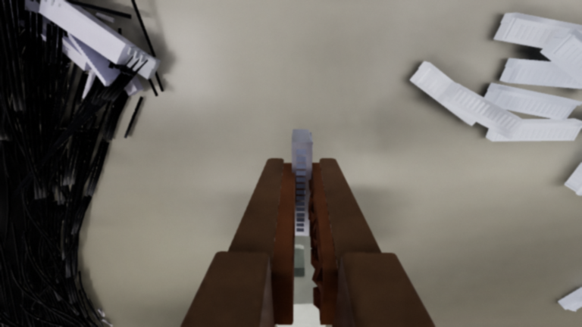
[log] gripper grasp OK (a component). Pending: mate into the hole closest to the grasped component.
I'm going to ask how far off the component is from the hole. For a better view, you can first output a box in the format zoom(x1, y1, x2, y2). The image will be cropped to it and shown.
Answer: zoom(220, 90, 400, 270)
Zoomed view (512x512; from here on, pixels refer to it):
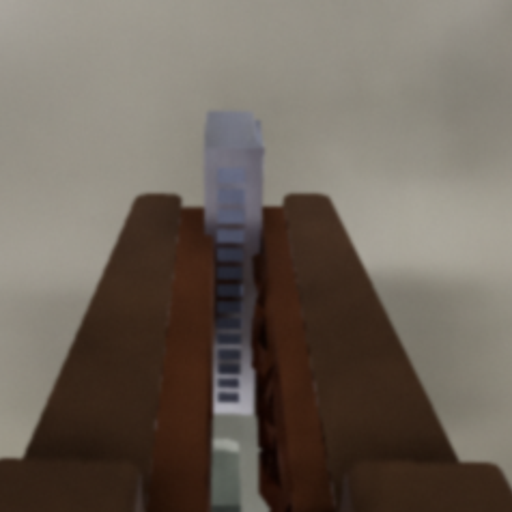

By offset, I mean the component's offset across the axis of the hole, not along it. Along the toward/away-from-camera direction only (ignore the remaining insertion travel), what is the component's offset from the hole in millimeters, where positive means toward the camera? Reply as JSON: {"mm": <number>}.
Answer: {"mm": -0.8}

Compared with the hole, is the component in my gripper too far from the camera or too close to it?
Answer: It's too far from the camera.

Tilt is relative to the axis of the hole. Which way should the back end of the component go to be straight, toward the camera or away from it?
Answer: Toward the camera, by 7°.

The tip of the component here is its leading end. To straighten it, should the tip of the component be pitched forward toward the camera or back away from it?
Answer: The tip should be pitched back away from the camera.

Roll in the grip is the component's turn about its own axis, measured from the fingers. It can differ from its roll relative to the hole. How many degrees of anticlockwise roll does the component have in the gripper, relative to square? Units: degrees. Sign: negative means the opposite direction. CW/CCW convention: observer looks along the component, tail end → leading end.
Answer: -1

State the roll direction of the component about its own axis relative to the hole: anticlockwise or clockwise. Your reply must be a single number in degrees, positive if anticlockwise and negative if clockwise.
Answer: 0

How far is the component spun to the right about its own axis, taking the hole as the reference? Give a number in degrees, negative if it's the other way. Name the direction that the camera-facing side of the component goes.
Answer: 0

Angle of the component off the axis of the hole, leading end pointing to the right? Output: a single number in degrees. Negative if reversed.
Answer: -9

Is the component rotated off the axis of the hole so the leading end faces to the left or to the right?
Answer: Left

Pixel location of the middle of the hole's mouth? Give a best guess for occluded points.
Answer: [204, 483]

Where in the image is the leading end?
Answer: [230, 386]

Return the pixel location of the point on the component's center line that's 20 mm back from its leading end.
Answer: [232, 235]

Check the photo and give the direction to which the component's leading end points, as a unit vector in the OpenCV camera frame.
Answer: [0.01, 0.83, 0.55]

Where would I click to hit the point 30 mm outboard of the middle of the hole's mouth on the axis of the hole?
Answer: [160, 333]

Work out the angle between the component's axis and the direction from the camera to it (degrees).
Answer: 42

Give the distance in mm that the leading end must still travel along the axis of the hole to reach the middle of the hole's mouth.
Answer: 17.4 mm

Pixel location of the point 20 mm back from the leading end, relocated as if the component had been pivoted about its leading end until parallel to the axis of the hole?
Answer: [204, 259]

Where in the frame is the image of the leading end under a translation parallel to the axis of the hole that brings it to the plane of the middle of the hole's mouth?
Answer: [246, 465]

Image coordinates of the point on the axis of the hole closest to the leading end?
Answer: [181, 406]
